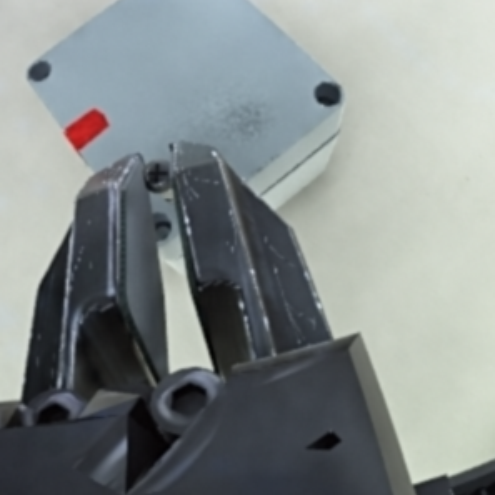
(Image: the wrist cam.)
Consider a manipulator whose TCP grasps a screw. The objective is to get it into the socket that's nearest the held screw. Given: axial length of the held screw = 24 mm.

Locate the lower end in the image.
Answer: [174, 197]
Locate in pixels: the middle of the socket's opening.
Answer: [157, 226]
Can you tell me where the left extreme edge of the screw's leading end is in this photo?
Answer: [165, 197]
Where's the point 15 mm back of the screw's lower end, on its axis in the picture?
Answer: [164, 183]
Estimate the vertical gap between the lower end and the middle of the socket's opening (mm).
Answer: 16.3
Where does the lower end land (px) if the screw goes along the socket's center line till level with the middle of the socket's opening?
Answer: [183, 213]
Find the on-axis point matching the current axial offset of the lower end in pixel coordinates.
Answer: [144, 211]
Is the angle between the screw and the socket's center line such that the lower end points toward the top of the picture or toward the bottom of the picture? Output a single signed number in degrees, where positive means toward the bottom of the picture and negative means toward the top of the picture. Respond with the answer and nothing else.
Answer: -5
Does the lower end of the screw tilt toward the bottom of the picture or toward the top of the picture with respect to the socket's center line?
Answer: up
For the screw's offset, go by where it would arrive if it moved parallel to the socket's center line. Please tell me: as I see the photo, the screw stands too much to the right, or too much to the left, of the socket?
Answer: Too much to the right
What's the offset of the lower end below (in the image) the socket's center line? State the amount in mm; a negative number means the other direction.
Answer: -3.2
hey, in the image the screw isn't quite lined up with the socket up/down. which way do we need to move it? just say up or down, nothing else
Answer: down
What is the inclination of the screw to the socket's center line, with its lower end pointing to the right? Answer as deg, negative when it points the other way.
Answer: -1
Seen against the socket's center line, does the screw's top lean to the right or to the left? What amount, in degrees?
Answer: 1° right
